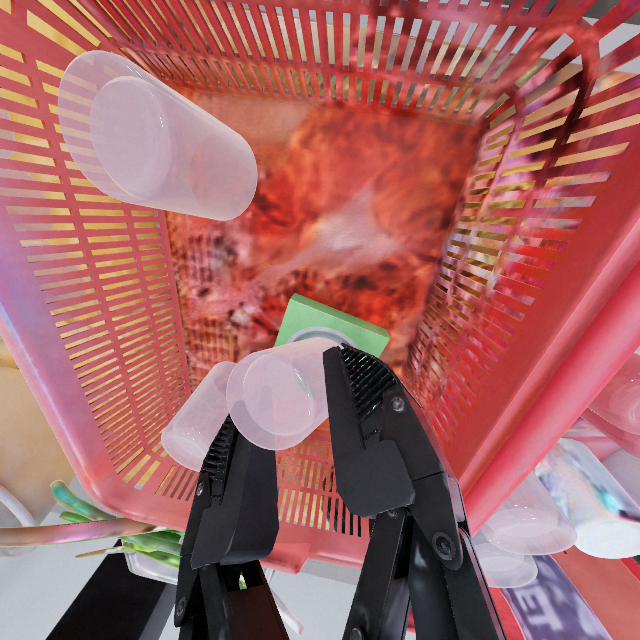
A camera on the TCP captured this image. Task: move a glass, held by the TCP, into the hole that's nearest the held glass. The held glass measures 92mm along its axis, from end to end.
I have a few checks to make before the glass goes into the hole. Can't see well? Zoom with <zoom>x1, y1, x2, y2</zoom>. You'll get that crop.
<zoom>210, 250, 520, 560</zoom>
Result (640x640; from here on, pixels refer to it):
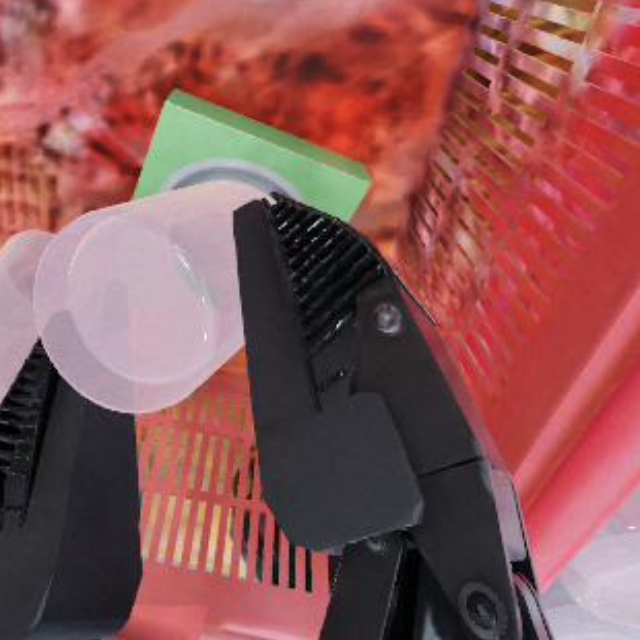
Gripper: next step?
Tilt the glass's rear end 17° to the right and 24° away from the viewer, pivoting on its leading end. Then guide it straight in.
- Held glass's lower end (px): x=231, y=248
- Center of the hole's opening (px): x=233, y=226
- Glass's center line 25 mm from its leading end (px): x=210, y=259
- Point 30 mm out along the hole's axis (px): x=226, y=267
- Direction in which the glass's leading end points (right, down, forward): [0.34, 0.06, 0.94]
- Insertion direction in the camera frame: [0.11, -0.39, 0.91]
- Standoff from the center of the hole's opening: 16.8 mm
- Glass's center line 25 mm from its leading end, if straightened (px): x=225, y=287
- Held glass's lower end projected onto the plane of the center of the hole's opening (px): x=235, y=226
